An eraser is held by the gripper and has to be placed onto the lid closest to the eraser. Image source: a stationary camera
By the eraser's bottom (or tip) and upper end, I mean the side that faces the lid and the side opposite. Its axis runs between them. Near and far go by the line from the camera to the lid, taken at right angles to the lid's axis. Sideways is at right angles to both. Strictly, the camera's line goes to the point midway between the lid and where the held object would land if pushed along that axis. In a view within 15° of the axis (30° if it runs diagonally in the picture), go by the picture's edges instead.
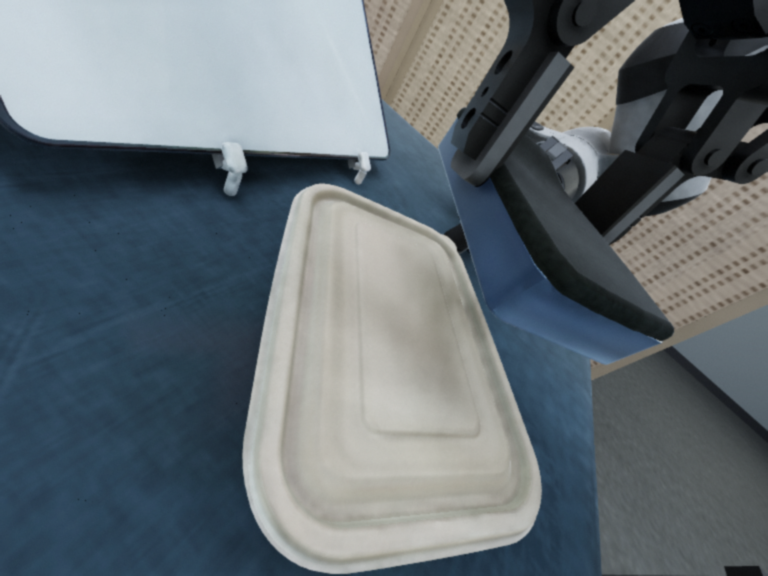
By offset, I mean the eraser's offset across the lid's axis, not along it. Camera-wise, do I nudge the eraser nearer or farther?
nearer
